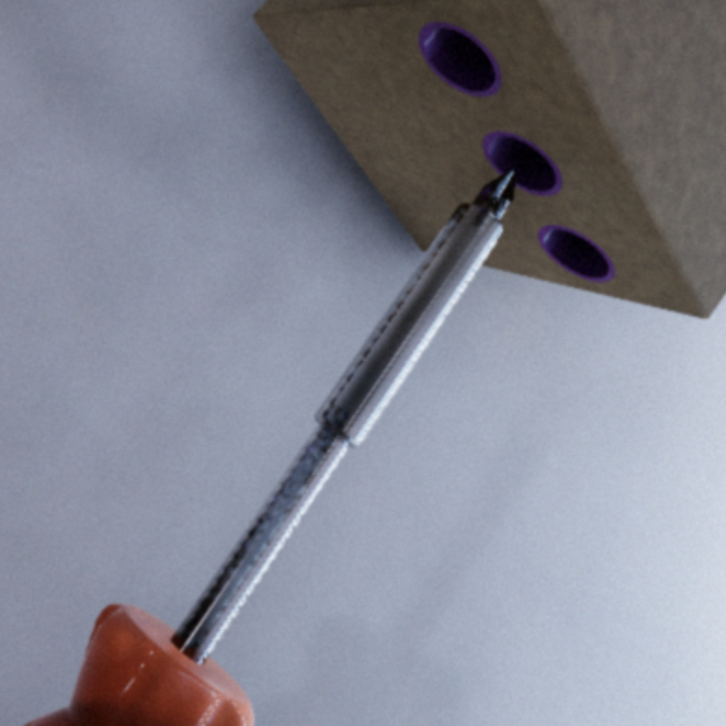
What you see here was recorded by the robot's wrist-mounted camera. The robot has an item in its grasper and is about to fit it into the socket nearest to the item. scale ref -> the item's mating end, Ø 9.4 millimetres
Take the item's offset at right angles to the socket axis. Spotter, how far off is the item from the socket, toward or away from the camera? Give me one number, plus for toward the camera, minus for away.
+5.5 mm

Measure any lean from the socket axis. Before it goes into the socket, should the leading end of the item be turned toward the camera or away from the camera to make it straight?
away

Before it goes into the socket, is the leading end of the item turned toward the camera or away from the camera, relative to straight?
toward

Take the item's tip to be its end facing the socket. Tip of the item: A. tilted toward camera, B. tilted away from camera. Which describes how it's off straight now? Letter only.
A

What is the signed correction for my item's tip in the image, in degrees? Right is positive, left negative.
4°

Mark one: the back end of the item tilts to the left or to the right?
right

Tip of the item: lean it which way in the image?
Right
